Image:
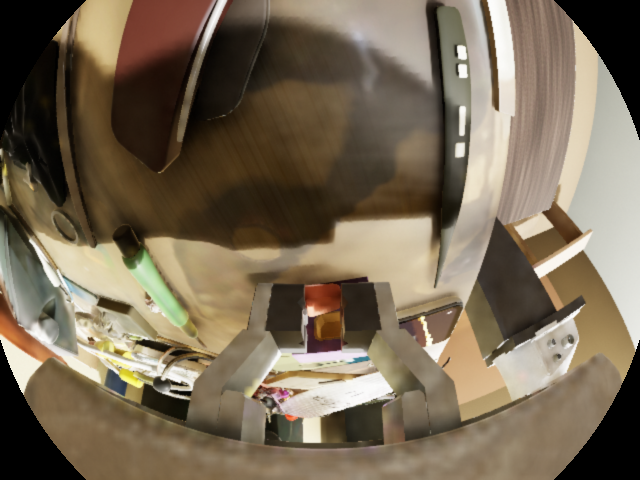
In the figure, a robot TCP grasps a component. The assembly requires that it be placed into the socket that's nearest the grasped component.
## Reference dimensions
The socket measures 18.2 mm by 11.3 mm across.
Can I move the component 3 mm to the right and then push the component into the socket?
No. Swing the component's rear end 5.0 deg to the left and 5.1 deg away from the viewer, pivoting on its leading end. Twist it 13.4 deg clockwise, as seen from its rear end. Then make that move, and push it straight in.
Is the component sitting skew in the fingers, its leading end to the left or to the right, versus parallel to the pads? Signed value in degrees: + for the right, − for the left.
3.5
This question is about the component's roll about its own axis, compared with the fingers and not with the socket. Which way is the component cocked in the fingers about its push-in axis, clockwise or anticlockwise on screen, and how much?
anticlockwise, 16.2°
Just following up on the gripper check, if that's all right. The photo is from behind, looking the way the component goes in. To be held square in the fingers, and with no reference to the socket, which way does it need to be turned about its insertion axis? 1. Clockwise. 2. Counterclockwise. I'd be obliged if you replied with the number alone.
1
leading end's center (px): (323, 307)
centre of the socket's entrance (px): (338, 324)
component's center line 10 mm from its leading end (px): (320, 294)
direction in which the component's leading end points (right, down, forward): [0.09, 0.66, 0.74]
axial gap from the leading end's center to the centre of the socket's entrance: 17 mm
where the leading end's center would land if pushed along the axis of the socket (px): (331, 325)
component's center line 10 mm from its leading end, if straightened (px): (317, 292)
